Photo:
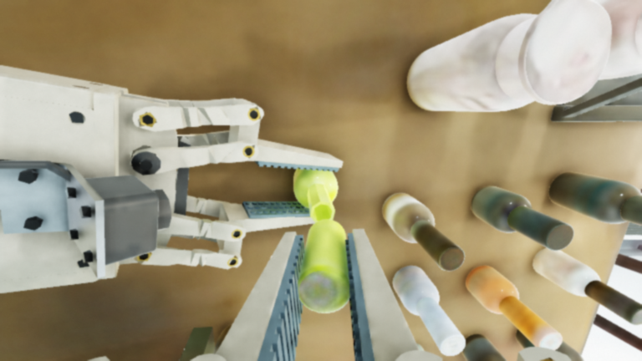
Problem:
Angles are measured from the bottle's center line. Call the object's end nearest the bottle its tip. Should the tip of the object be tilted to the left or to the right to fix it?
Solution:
The tip should be tilted to the left.
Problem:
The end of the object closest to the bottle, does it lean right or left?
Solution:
It leans right.
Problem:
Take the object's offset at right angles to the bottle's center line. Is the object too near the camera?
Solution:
No
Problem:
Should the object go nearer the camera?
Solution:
Yes
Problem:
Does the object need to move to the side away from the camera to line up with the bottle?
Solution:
No
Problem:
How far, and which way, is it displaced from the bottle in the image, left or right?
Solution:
0.9 mm left
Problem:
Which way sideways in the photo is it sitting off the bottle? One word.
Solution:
left
